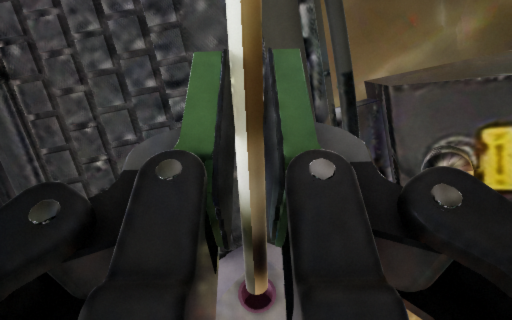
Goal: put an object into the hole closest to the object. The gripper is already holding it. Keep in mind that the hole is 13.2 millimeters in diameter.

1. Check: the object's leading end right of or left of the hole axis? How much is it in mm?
0.2 mm right

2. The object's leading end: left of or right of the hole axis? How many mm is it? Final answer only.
0.2 mm right

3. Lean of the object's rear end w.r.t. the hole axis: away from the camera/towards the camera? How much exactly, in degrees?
17° away

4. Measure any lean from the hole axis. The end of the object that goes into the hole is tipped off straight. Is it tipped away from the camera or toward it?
toward

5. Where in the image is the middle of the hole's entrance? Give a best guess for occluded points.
(257, 293)

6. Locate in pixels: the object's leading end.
(256, 285)

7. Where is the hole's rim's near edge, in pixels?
(258, 309)

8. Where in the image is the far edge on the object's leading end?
(256, 276)

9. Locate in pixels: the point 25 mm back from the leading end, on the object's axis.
(254, 238)

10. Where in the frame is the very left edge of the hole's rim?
(241, 294)

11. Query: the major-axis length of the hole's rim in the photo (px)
32

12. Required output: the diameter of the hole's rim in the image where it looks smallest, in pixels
31

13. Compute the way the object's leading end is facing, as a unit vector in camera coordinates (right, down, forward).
[0.03, 0.87, 0.50]

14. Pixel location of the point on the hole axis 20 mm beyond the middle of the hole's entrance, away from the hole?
(255, 272)

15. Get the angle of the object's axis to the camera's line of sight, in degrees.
40

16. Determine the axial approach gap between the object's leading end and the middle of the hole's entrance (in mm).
7.8

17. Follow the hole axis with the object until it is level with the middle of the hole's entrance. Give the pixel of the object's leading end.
(257, 293)
